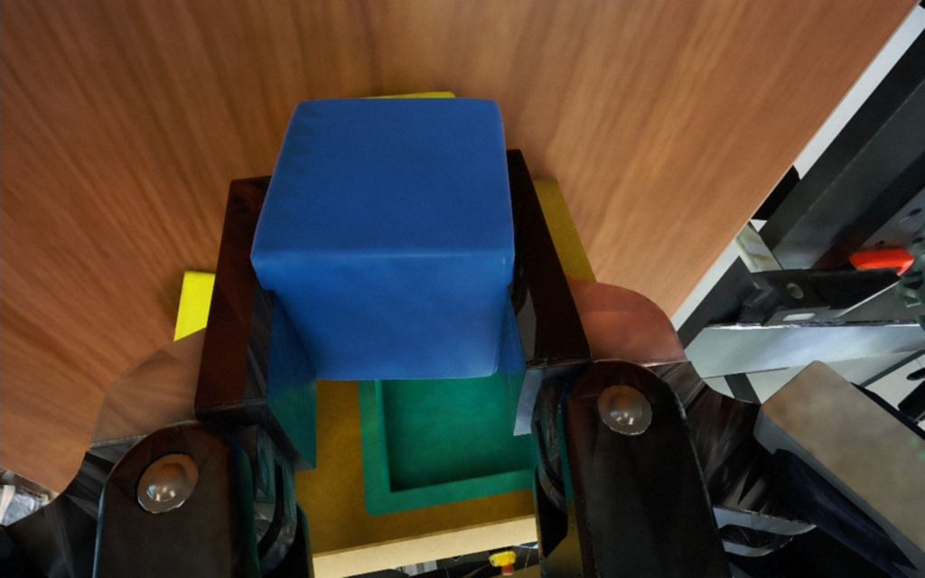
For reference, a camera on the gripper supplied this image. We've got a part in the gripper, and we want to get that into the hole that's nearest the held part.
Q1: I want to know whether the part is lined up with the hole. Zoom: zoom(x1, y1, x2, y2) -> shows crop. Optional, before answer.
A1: zoom(220, 68, 730, 578)
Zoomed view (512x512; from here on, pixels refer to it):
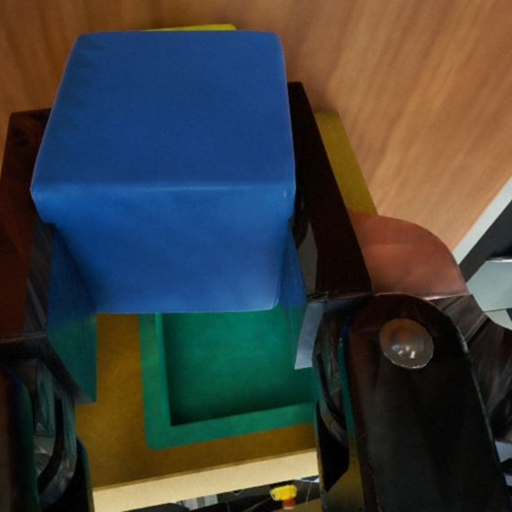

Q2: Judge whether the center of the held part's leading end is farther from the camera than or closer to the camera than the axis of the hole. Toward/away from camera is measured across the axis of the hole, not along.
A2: farther

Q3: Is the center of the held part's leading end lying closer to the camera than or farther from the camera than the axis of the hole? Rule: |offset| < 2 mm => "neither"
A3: farther

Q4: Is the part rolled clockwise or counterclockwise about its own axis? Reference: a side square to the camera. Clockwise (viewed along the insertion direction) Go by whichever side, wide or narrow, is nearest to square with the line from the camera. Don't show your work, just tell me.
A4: clockwise

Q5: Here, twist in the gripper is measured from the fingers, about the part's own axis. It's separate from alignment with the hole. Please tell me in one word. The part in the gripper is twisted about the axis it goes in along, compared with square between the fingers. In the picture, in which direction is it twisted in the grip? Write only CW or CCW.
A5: CW

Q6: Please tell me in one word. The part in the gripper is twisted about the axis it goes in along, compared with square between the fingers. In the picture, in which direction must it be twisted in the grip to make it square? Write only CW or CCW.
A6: CCW

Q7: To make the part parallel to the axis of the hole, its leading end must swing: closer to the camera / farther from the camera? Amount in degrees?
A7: farther, 2 deg

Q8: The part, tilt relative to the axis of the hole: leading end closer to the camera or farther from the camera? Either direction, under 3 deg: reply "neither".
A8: neither

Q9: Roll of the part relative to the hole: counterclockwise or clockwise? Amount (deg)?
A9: clockwise, 9 deg

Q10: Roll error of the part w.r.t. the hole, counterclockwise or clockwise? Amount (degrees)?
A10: clockwise, 9 deg

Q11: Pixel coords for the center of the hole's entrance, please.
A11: (234, 332)

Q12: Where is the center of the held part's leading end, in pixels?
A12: (188, 234)

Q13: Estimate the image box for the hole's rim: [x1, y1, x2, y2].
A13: [151, 254, 330, 427]

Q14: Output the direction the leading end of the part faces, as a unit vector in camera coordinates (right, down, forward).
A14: [0.00, 0.59, 0.81]

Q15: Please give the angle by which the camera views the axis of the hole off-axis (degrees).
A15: 23 deg

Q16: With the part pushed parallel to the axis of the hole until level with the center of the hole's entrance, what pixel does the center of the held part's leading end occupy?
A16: (200, 317)

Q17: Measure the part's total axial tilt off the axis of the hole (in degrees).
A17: 2 deg
